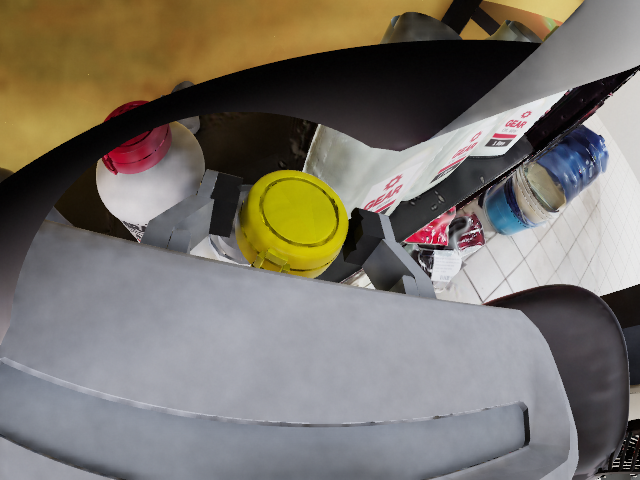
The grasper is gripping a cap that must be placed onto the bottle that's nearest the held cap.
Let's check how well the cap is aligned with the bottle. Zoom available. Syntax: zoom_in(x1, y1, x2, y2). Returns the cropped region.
zoom_in(200, 100, 410, 310)
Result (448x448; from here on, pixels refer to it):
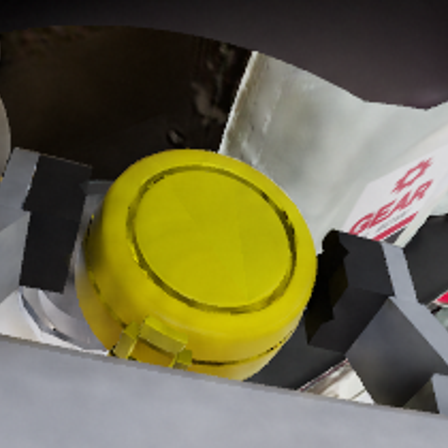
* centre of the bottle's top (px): (103, 256)
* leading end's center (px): (183, 289)
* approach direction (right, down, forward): [-0.22, 0.34, 0.92]
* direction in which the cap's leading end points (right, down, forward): [-0.36, 0.48, 0.80]
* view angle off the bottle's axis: 23 degrees
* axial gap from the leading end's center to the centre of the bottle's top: 14 mm
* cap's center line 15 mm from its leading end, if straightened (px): (193, 259)
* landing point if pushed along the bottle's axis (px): (175, 312)
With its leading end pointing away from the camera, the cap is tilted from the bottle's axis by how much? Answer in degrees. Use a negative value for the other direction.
-11
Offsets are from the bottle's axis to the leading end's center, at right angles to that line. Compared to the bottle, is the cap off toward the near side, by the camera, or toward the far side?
Toward the near side, 10 mm.
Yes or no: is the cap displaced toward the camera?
Yes
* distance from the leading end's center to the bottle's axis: 20 mm
